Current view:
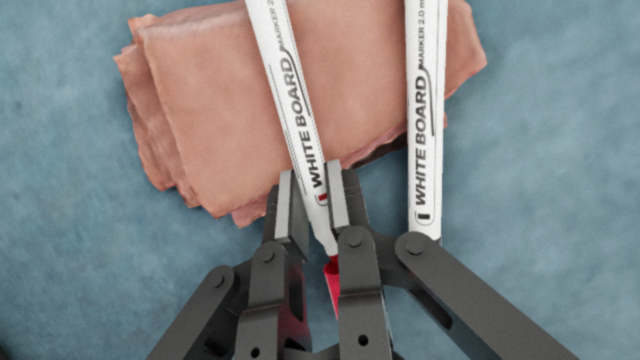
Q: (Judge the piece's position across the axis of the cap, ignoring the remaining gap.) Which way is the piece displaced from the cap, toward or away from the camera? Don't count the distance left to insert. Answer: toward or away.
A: away
